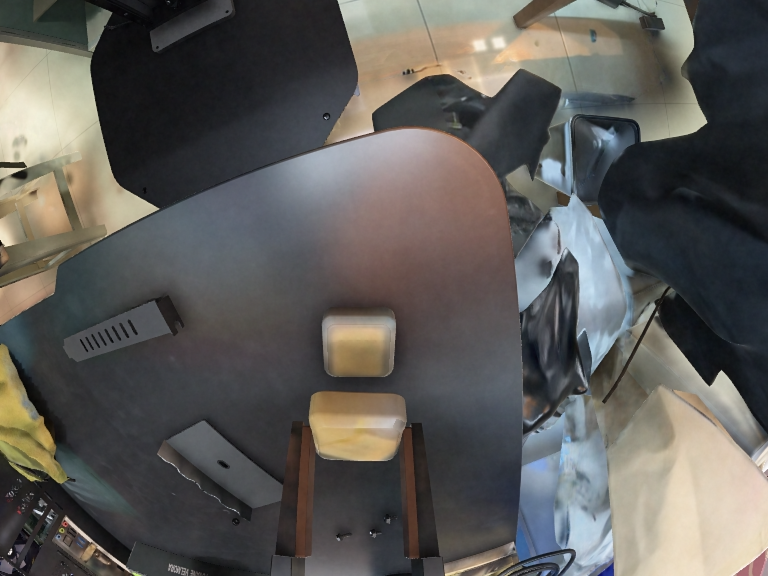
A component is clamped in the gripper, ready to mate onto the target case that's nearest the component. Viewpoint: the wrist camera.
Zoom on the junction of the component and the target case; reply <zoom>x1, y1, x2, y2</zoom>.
<zoom>240, 280, 480, 520</zoom>
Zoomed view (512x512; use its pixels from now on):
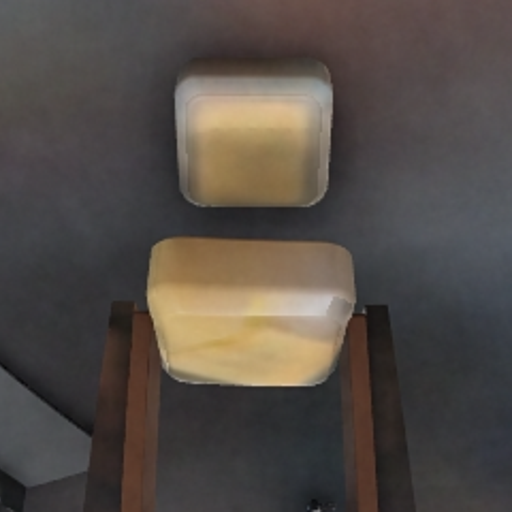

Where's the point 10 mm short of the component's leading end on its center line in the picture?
[249, 337]

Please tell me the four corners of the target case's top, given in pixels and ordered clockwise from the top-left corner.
[180, 91], [326, 93], [319, 210], [186, 208]

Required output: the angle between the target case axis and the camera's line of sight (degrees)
33

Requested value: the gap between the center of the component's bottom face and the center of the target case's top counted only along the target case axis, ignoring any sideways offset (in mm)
35.0

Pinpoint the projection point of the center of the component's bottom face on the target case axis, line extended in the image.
[251, 262]

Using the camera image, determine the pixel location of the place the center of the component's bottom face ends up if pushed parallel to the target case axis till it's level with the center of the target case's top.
[251, 178]

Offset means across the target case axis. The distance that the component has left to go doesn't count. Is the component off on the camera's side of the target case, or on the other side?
the other side

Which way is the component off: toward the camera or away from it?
Away from the camera, 6.4 mm.

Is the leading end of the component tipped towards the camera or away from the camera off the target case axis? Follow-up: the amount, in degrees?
16 deg towards

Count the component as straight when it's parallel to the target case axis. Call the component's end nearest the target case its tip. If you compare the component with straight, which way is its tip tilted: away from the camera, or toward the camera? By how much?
Toward the camera, 16 degrees

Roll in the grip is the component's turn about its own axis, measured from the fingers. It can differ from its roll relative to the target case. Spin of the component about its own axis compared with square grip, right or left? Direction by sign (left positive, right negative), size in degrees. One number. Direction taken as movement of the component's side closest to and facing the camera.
-2

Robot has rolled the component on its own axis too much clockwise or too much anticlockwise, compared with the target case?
clockwise

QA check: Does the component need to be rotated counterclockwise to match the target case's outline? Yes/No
Yes
